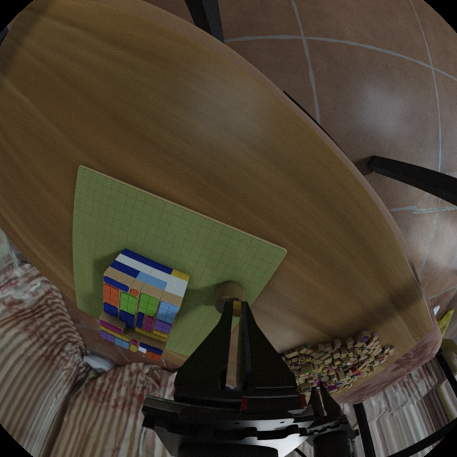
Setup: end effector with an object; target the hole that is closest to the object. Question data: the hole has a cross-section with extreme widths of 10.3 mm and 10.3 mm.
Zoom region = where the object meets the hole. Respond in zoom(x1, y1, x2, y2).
zoom(180, 260, 280, 360)
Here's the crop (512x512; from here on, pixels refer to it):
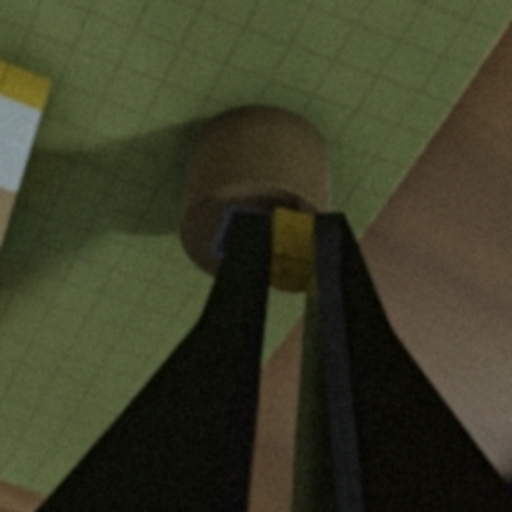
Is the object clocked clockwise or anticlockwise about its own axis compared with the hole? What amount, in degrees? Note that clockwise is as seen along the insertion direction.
clockwise, 3°
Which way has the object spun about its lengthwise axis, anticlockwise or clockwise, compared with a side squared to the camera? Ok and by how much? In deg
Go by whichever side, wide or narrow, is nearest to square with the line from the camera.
clockwise, 19°
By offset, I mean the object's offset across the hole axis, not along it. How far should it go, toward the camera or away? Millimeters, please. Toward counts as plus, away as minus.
-4.6 mm
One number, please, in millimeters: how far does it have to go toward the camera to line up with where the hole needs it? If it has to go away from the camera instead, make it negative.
-4.6 mm
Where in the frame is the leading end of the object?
(291, 229)
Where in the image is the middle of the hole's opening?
(255, 238)
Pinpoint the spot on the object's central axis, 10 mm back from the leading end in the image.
(290, 274)
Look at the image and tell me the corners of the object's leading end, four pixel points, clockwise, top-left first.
(276, 206), (323, 219), (305, 250), (260, 239)
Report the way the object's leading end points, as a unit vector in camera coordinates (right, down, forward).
[0.05, -0.41, 0.91]
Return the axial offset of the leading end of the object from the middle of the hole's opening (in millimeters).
2.2 mm
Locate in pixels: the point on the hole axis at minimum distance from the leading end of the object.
(254, 247)
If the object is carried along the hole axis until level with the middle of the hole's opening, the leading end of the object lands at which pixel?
(291, 219)
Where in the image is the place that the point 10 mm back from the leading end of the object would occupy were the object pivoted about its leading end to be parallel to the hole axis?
(290, 275)
